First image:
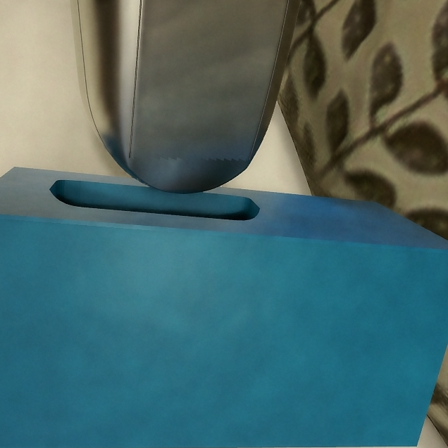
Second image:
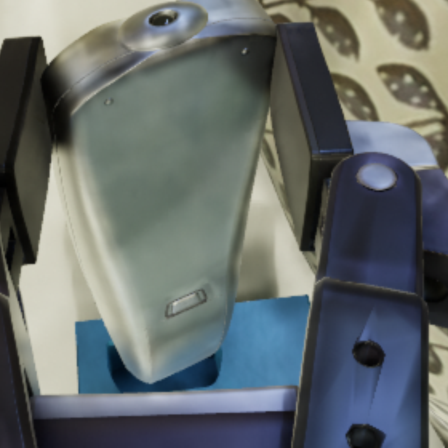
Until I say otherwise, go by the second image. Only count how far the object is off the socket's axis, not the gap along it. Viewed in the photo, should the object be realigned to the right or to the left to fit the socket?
Left
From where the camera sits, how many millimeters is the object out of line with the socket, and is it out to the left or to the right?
3.1 mm, to the right
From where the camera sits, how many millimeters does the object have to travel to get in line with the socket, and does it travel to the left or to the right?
3.1 mm, to the left
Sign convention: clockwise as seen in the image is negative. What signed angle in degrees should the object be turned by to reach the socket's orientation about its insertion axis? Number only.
-17.4
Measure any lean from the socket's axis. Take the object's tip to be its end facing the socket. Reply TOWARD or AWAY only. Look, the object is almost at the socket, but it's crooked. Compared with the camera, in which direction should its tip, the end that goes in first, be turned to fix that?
TOWARD
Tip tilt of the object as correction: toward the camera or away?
As correction, the tip should be tilted 5.6° toward the camera.
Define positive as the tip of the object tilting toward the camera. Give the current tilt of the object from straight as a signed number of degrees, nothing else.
-5.6
